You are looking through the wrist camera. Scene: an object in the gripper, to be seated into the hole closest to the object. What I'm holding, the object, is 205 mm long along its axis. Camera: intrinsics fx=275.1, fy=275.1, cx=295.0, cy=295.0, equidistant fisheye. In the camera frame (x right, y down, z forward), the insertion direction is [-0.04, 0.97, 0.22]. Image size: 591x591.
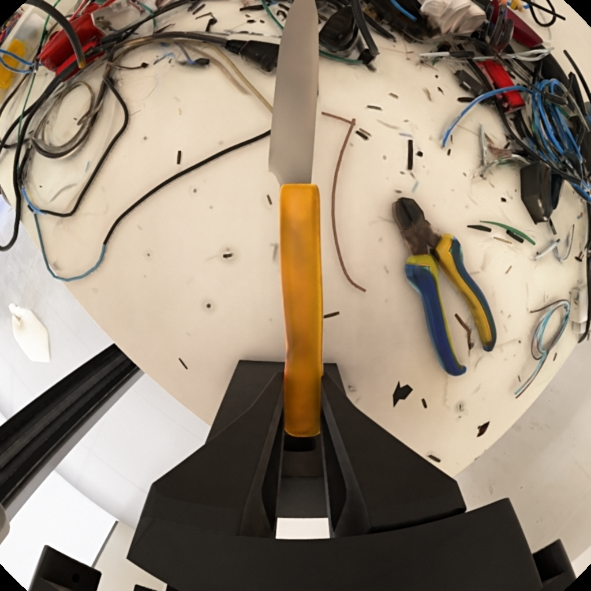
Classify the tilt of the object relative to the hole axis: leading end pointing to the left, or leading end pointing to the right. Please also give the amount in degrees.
3° right

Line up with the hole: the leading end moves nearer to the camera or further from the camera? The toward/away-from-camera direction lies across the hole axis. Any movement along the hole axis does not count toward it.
Further

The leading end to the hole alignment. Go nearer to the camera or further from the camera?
Further

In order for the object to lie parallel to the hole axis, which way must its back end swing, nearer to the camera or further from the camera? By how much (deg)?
0°
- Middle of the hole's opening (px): [296, 443]
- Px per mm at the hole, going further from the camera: 1.4
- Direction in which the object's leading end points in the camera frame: [0.02, 0.97, 0.22]
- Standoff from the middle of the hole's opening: 8.6 mm
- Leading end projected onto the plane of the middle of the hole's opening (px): [302, 446]
